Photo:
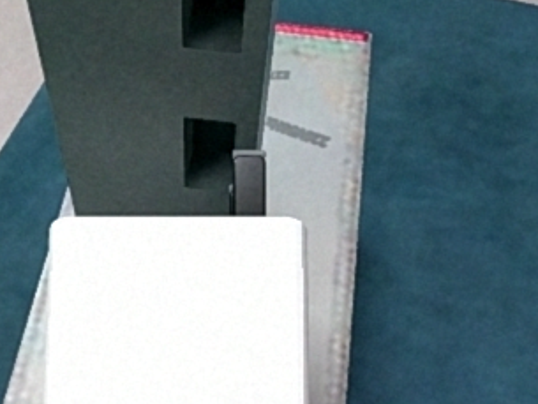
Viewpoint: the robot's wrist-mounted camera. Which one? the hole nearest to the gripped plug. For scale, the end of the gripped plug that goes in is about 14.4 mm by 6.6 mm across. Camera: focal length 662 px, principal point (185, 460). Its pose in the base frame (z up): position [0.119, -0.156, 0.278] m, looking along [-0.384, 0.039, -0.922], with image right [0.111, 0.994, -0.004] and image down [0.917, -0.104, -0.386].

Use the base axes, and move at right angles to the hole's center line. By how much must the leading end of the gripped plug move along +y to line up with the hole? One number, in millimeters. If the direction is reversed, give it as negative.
-8.3

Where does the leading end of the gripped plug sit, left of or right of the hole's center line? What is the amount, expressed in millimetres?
Right, 8.4 mm

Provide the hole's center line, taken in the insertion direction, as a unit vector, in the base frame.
[-0.96, 0.28, 0.00]

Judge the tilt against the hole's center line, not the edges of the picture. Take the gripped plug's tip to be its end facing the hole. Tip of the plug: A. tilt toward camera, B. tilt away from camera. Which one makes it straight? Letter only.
B

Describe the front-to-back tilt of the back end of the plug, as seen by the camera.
Leaning away from the camera

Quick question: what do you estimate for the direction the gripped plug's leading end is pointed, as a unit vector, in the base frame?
[-0.96, 0.12, 0.27]

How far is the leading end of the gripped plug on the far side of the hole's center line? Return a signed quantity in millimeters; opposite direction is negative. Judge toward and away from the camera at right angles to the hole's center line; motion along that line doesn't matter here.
-2.1

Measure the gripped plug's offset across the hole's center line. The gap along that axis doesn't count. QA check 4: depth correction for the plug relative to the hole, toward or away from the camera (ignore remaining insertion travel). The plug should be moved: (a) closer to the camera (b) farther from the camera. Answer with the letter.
b

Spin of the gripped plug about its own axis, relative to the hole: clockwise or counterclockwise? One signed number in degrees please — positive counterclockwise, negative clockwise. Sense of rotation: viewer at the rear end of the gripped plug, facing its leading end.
-1

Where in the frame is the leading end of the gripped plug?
(246, 168)

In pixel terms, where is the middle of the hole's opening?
(208, 157)

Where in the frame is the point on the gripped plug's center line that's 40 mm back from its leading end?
(247, 353)

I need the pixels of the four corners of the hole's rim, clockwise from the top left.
(183, 116), (236, 122), (231, 193), (184, 187)

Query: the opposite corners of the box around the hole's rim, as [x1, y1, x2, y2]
[183, 116, 236, 193]

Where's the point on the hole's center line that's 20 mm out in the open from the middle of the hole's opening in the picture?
(193, 229)

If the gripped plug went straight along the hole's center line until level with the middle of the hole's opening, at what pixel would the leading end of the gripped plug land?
(248, 157)
